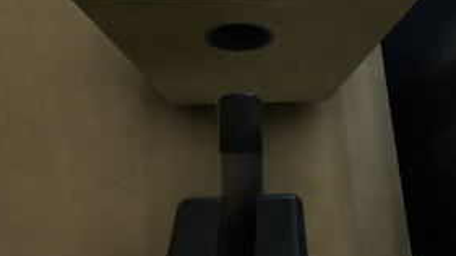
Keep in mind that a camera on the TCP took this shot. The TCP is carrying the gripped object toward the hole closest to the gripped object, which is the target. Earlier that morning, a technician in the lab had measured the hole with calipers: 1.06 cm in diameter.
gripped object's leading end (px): (239, 94)
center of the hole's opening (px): (239, 38)
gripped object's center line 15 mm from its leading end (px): (241, 178)
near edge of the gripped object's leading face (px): (238, 91)
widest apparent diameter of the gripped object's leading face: 45 px
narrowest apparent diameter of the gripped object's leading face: 5 px
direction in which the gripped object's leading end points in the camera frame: [-0.03, -1.00, -0.05]
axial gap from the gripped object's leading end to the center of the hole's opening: 9.0 mm
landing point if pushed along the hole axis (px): (237, 46)
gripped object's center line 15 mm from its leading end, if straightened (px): (241, 178)
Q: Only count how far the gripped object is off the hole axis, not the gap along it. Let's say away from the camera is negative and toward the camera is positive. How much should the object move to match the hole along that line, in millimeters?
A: +3.2 mm
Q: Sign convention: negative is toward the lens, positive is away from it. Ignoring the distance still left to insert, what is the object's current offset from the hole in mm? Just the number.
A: 3.2
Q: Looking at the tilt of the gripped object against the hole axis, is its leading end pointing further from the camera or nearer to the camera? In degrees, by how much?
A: nearer, 8°
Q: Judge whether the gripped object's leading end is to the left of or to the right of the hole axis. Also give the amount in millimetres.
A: left, 0.4 mm
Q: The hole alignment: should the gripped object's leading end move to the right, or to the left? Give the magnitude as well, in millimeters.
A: right, 0.4 mm
